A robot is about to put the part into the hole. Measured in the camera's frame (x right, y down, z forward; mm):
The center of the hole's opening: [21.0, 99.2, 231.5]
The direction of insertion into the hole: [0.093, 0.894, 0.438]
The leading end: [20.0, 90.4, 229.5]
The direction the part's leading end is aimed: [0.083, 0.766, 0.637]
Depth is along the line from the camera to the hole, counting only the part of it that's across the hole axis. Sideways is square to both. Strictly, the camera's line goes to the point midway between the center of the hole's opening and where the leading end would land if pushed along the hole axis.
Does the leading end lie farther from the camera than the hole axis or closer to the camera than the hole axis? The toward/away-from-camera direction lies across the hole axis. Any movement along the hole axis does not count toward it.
farther

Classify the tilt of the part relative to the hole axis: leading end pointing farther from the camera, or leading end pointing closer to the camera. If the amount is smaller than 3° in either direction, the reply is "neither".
farther

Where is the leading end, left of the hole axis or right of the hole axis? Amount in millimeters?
left, 0.2 mm

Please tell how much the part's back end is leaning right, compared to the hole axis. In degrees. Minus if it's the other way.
0.7
